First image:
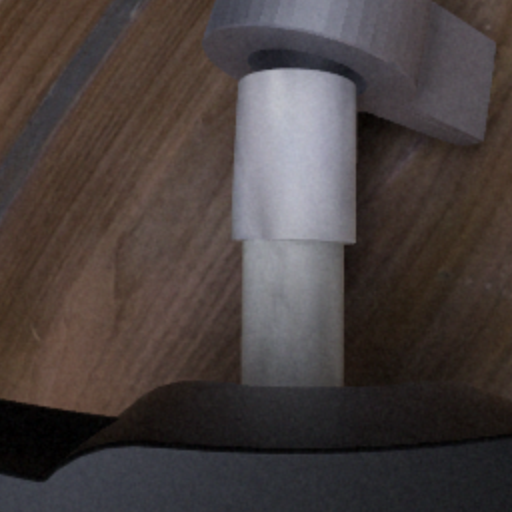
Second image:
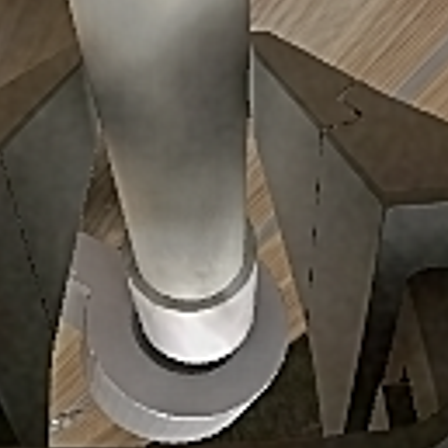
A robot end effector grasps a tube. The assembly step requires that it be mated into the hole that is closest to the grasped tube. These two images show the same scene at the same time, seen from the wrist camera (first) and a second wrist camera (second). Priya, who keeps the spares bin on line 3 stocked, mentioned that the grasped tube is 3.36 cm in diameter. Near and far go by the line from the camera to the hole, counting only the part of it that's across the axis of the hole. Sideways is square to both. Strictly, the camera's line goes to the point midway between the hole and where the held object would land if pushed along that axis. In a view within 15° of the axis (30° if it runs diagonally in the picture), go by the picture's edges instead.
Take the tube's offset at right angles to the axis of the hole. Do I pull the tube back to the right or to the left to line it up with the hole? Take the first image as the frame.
right
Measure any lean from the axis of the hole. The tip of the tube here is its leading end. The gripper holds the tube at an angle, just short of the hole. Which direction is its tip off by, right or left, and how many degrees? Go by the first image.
Left, 12 degrees
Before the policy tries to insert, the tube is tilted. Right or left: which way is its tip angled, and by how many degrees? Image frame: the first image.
Left, 12 degrees
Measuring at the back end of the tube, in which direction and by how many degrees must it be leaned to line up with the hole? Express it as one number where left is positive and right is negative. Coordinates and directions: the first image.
+12°
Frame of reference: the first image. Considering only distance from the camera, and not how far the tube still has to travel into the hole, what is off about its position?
It is too far from the camera
